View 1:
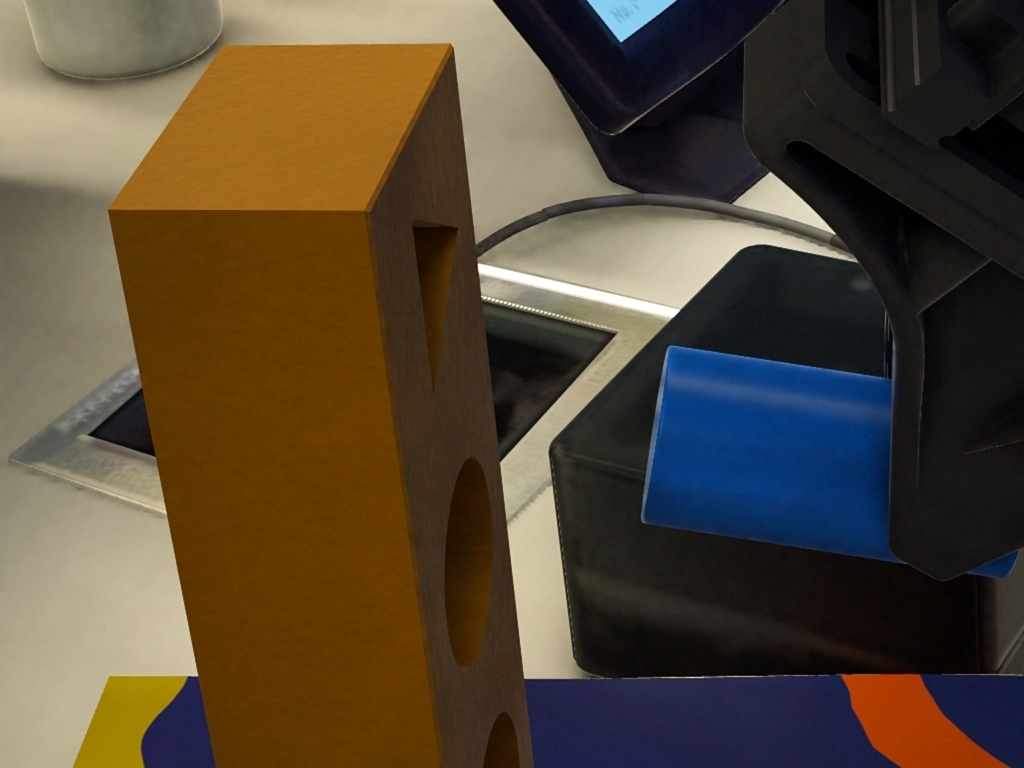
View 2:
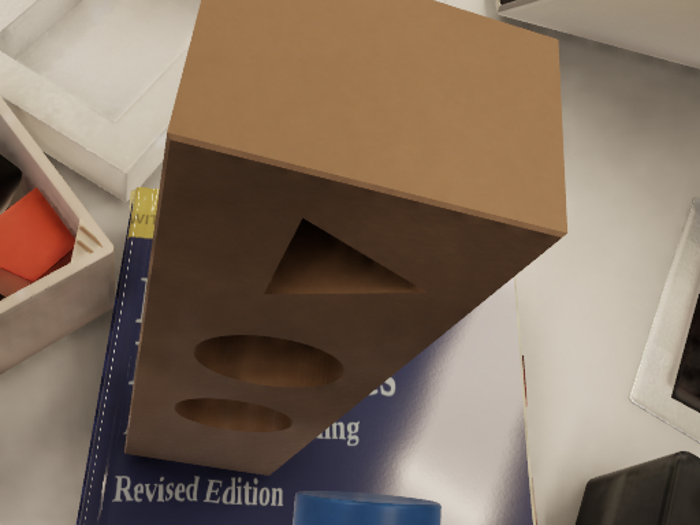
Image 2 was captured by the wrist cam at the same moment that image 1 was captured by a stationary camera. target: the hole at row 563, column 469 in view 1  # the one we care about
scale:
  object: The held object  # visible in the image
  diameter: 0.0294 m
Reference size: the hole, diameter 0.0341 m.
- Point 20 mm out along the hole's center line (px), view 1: (592, 567)
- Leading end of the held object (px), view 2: (368, 497)

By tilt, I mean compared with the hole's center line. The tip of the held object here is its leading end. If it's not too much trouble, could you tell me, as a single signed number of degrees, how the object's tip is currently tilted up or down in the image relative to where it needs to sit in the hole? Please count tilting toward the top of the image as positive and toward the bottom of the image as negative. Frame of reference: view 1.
+7°

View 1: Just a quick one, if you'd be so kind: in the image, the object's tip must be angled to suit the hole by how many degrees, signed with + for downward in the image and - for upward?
+7°
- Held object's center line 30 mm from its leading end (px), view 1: (836, 461)
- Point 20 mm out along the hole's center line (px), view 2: (255, 452)

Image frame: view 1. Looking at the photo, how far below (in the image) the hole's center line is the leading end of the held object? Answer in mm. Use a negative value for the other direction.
-21.8

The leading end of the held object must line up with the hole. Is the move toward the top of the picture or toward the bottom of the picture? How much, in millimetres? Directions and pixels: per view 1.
Down, 21.8 mm
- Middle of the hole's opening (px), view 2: (269, 363)
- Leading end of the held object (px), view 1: (654, 433)

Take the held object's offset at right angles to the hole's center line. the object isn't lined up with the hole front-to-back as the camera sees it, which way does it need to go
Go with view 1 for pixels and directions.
forward, toward the camera
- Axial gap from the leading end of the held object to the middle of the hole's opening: 27.6 mm
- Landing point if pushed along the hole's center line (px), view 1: (489, 430)
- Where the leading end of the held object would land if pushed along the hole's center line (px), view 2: (378, 367)
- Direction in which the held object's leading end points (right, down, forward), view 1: [-0.99, -0.15, 0.03]
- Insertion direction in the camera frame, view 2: [0.09, -0.89, 0.45]

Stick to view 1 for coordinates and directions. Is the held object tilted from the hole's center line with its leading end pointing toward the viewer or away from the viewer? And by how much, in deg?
Toward, 11°

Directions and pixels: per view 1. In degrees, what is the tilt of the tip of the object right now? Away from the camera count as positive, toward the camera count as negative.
-11°

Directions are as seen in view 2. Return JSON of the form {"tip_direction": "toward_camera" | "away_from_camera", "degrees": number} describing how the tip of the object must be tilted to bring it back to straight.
{"tip_direction": "away_from_camera", "degrees": 13}

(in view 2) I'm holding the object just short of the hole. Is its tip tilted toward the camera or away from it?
Toward the camera.

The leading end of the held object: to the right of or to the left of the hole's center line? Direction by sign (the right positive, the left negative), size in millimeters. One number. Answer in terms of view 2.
24.2

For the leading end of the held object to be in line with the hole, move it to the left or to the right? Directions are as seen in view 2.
Left
